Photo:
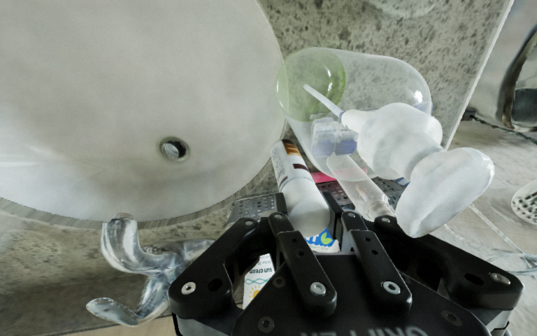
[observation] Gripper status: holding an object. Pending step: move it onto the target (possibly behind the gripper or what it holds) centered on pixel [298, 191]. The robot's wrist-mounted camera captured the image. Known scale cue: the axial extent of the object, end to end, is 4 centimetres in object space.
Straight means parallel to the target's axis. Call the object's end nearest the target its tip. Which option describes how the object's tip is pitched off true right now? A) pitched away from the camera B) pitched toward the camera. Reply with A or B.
A
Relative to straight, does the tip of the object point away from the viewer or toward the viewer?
away
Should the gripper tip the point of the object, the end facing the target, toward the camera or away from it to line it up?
Toward the camera
